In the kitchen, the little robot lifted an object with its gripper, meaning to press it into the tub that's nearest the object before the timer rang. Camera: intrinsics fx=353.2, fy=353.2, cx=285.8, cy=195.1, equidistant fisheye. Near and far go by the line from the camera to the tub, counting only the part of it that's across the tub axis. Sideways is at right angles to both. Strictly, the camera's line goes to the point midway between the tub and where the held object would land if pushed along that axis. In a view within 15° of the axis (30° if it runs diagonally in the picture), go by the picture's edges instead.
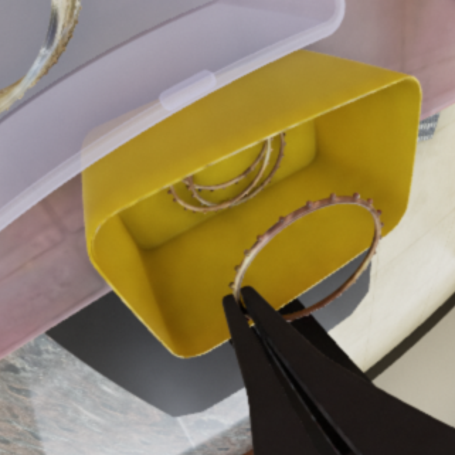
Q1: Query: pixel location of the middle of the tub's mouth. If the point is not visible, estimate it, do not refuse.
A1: [298, 226]
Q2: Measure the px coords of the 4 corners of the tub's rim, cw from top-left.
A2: [76, 233], [421, 71], [403, 220], [183, 362]
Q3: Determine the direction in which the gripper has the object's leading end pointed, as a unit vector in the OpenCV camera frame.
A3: [-0.46, -0.56, 0.69]
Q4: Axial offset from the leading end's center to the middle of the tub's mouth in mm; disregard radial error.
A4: 15.0 mm
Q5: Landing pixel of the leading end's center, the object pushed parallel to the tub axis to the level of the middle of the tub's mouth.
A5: [285, 237]
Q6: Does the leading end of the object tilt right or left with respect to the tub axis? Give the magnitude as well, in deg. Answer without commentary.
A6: 6° right
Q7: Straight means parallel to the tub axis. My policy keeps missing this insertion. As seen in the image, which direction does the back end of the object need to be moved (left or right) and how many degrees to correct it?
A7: Right, 6 degrees
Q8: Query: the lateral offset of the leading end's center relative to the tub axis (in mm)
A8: 6.0
